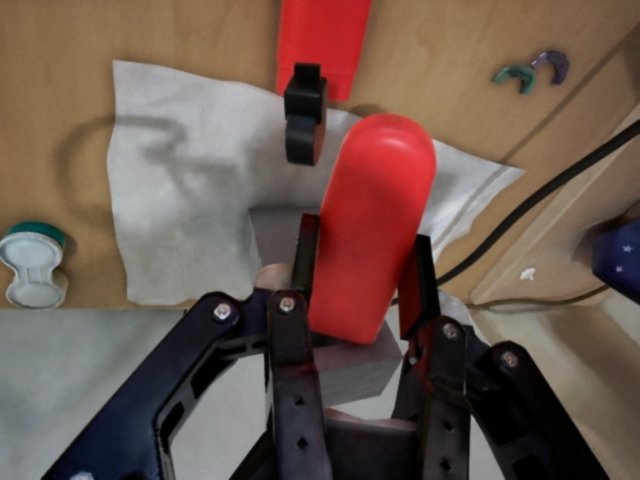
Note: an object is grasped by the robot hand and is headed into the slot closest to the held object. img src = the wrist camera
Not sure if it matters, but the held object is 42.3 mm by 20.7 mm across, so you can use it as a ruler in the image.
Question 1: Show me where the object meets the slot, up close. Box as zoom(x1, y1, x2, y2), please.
zoom(170, 40, 540, 410)
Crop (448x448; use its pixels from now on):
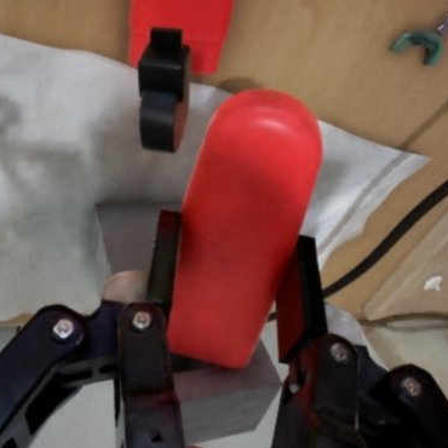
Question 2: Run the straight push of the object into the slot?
Not yet. Roll the object 28° counterclockwise, as seen from its back end. Then slide it straight in.
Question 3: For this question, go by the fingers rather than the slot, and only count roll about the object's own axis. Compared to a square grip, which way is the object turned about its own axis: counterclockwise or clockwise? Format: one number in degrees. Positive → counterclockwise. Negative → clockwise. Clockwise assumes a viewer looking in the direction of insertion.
-8
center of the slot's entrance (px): x=199, y=346
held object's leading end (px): x=201, y=339
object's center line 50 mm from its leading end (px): x=228, y=251
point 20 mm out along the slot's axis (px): x=209, y=316
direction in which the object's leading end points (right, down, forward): [-0.16, 0.76, 0.63]
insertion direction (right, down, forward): [-0.18, 0.74, 0.65]
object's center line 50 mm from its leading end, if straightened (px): x=230, y=253
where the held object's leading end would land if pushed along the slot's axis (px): x=198, y=346
